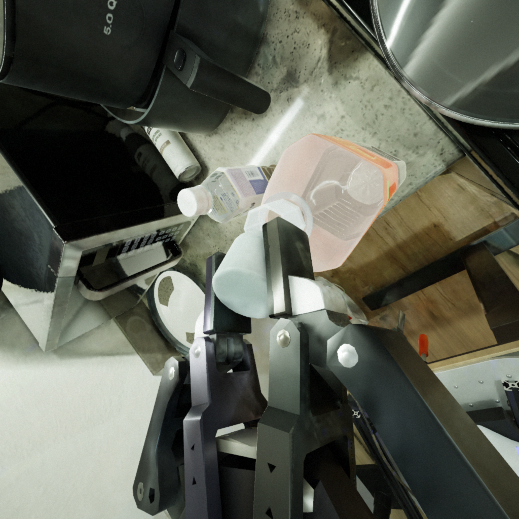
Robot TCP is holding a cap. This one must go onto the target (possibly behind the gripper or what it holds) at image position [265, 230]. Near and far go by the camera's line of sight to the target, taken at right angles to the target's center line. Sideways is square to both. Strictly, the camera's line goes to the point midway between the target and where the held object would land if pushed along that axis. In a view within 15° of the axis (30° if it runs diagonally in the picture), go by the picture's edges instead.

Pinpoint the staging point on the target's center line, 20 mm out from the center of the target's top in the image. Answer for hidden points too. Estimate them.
x=242, y=241

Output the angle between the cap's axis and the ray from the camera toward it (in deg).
45°

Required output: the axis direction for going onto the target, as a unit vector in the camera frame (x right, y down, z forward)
[0.52, -0.33, 0.79]

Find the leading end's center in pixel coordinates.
x=263, y=258

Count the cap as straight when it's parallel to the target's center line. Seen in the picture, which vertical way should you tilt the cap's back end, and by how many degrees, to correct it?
Up, 23°

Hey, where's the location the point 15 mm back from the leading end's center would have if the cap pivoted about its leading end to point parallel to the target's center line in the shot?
x=244, y=270

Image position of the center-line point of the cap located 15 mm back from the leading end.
x=252, y=281

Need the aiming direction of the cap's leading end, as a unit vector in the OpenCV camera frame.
[0.30, -0.65, 0.70]

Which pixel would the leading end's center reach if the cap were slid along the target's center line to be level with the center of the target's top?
x=275, y=250

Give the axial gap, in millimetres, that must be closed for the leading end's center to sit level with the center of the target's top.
12 mm

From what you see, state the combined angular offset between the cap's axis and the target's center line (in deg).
23°
